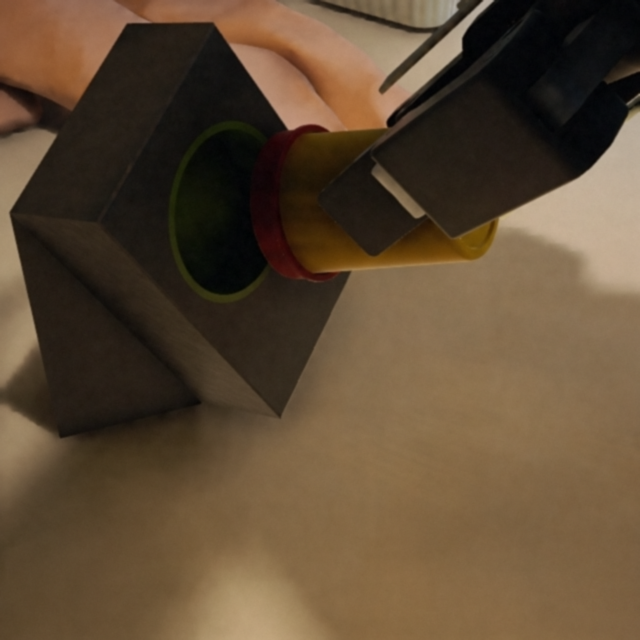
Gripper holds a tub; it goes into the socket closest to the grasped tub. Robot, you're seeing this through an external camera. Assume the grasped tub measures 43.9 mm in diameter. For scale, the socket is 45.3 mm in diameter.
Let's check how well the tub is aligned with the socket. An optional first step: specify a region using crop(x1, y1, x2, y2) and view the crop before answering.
crop(80, 40, 430, 390)
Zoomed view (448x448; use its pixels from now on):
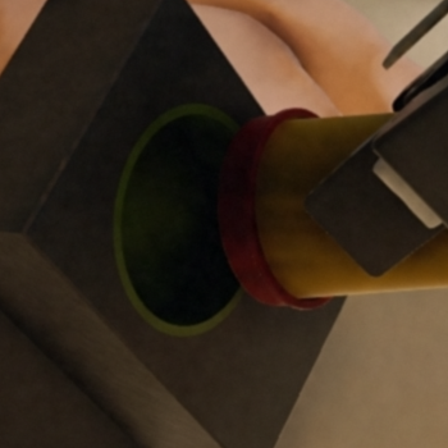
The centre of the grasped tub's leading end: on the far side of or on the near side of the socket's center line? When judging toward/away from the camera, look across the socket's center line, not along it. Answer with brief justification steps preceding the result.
Leading end at (269, 211), socket at (193, 221)
Gap along the axis ≈ 4.9 mm
Pushed straight in, it lands at (252, 209)
Its miss has a component of 57.7 px to the far side
Scale that way ≈ 2.89 px/mm
Offset = 57.7 / 2.89 = 20.0 mm
So: Far side
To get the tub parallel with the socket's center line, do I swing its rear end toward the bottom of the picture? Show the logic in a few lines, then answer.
Leading end at (269, 211)
10 mm back along its center line: (308, 208)
If it were straight, that would be at (306, 214)
The difference has a component of 6.4 px toward the top of the picture
At about 4.6 px/mm, that's 6.4 / 4.6 = 1.4 mm
Its rear end leans asin(1.4 / 10) = 8° that way, so its leading end points toward the bottom of the picture
So: Yes
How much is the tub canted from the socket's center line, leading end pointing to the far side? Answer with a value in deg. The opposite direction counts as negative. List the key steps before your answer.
Leading end at (269, 211)
10 mm back along its center line: (308, 208)
If it were straight, that would be at (306, 214)
The difference has a component of 1.9 px to the far side
At about 2.71 px/mm, that's 1.9 / 2.71 = 0.7 mm
Its rear end leans asin(0.7 / 10) = 4° that way, so its leading end points to the near side
So: -4
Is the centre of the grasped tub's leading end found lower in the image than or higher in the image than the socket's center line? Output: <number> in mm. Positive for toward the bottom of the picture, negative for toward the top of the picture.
-3.7
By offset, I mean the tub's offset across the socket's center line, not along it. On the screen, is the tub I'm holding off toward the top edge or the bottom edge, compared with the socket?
top
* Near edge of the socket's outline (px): (121, 214)
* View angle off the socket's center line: 50°
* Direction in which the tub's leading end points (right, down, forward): [-0.85, 0.01, 0.53]
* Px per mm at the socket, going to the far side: 3.0
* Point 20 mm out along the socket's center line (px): (267, 228)
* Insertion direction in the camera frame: [-0.80, -0.13, 0.58]
